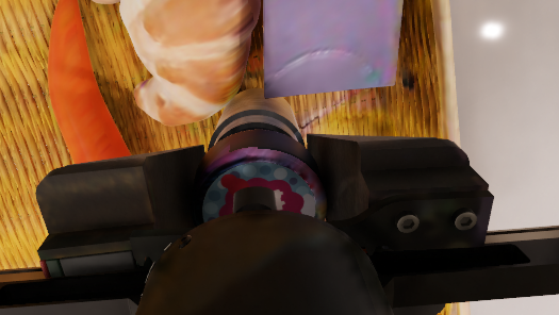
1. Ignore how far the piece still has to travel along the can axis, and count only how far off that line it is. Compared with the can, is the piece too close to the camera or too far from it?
Too far
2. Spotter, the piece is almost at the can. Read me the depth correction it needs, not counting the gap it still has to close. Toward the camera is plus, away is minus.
+3.1 mm
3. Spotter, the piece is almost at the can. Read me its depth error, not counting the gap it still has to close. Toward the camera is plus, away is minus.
-3.1 mm
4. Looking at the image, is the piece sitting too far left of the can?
No
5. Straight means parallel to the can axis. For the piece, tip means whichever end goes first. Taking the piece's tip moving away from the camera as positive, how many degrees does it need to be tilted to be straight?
8°
